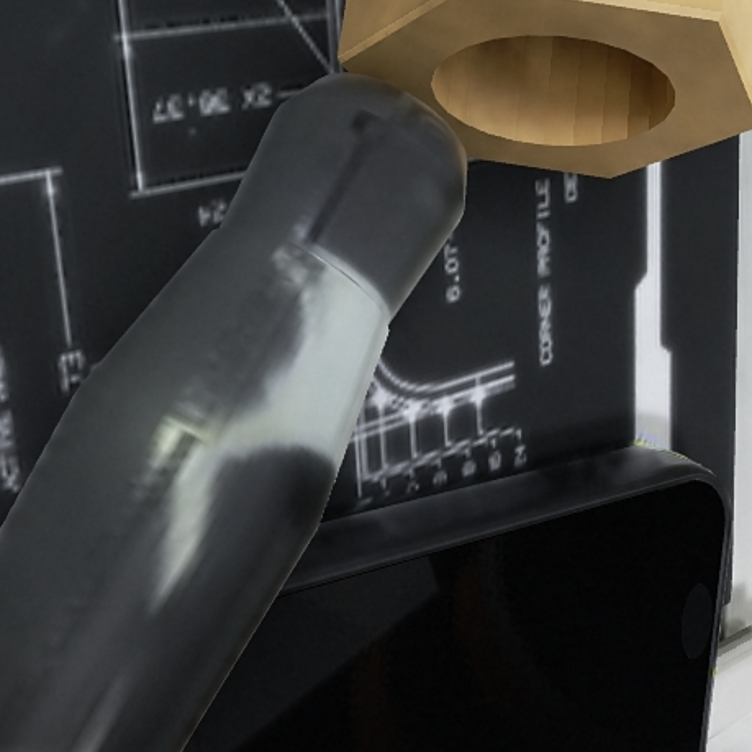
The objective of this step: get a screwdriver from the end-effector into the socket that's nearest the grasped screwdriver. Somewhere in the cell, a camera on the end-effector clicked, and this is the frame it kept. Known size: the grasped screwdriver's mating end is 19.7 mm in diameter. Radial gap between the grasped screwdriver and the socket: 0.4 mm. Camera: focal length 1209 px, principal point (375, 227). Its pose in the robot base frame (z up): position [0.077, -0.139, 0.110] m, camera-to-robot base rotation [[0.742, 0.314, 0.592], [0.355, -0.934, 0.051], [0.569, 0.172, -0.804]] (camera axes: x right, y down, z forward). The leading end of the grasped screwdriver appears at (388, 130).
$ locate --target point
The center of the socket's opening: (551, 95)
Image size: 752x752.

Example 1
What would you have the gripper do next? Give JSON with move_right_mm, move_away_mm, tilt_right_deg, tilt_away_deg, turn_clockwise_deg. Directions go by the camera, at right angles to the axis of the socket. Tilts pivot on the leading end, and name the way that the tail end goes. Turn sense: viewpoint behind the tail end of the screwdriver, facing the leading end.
{"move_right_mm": 13.7, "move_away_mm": -4.6, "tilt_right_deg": 19, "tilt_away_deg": 6, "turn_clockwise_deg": 0}
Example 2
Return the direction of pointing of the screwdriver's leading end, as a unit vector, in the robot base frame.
[0.31, 0.93, -0.20]
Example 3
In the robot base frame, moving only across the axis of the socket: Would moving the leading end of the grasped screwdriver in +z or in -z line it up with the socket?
+z
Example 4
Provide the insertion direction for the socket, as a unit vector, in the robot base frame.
[0.00, 0.93, -0.35]
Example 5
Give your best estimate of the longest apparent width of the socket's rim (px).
245 px
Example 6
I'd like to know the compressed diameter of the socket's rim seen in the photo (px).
110 px
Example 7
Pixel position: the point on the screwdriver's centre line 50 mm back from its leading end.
(82, 664)
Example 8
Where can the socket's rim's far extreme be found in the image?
(538, 144)
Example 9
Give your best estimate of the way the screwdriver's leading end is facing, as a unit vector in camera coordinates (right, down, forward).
[0.45, -0.80, 0.39]
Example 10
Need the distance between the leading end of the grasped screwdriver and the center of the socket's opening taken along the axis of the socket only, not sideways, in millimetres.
2.8 mm
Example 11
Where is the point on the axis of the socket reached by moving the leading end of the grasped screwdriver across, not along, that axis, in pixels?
(548, 125)
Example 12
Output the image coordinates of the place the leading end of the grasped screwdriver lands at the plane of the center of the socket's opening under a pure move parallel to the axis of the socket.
(392, 101)
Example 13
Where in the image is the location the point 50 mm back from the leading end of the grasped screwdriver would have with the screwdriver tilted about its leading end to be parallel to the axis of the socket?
(304, 736)
